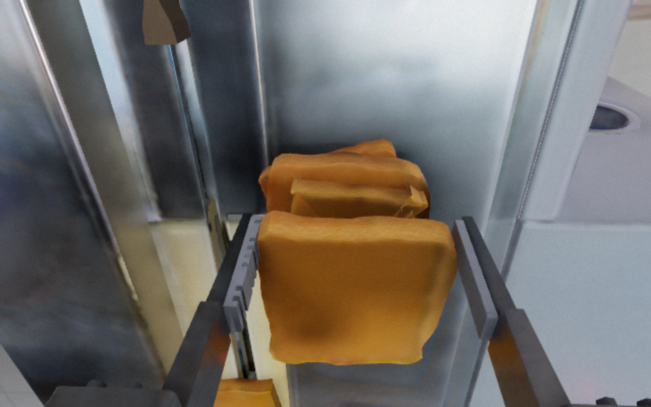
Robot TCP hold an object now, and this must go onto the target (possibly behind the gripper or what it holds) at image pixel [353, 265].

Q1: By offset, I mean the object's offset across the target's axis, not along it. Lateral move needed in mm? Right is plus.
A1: 1.3 mm

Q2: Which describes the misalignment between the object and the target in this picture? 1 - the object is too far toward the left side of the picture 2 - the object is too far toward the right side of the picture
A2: 1

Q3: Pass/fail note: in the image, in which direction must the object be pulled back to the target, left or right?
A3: Right

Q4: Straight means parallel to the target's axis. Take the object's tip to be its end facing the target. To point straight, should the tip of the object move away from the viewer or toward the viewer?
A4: away

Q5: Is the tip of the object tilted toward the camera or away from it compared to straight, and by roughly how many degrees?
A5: Toward the camera, 9°

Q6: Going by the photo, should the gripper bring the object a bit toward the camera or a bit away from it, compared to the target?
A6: A bit toward the camera, 3.8 mm.

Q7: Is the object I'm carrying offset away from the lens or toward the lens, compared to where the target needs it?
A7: It's offset away from the lens.
